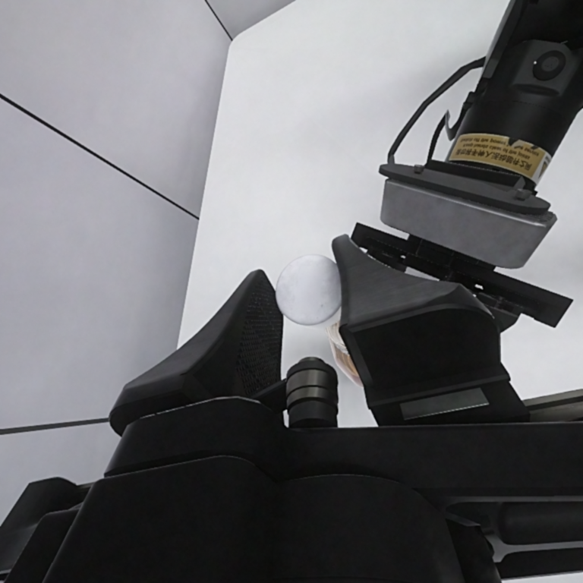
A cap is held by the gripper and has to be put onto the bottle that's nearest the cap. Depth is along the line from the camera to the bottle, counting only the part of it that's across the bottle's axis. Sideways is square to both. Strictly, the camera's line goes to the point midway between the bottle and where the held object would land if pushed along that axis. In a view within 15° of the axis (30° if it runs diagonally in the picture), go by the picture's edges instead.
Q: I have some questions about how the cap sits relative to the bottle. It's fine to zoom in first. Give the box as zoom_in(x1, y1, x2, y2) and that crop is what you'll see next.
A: zoom_in(220, 220, 410, 410)
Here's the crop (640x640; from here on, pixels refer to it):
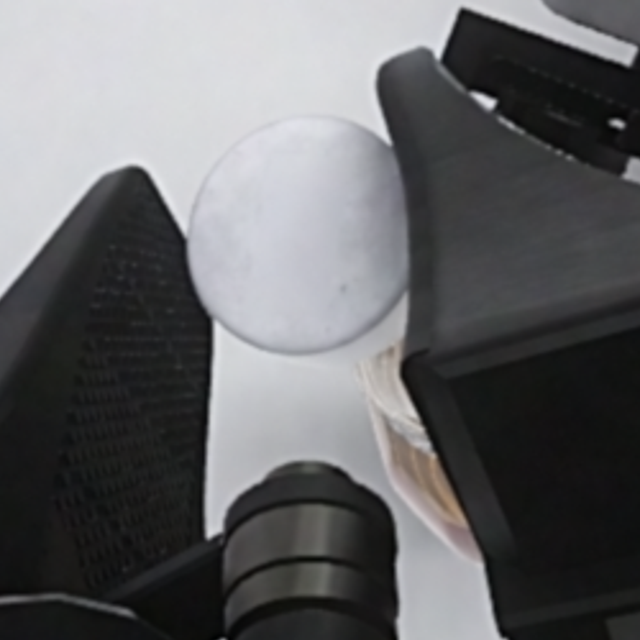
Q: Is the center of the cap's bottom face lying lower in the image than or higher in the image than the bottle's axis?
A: higher
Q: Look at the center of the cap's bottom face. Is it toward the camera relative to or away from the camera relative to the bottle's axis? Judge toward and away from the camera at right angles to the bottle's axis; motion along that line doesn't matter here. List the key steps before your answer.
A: Leading end at (327, 253), bottle at (438, 338)
Gap along the axis ≈ 6.7 mm
Pushed straight on, it lands at (347, 265)
Its miss has a component of 115.5 px away from the camera
Scale that way ≈ 7.01 px/mm
Offset = 115.5 / 7.01 = 16.5 mm
Answer: away
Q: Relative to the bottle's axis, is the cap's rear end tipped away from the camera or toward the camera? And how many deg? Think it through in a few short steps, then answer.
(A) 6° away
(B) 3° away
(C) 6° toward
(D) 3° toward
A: If it were straight, the cap would be seen about 28° from end-on
It's seen about 22° from end-on
Its rear end leans 28 - 22 = 6° toward the camera, so its leading end points away from the camera
Answer: C
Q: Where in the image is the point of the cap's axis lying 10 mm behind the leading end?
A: (303, 234)
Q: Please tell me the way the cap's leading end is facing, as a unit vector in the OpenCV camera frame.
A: [0.37, 0.24, 0.90]
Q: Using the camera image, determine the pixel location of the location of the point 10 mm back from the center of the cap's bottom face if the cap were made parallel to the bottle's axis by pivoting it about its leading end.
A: (294, 233)
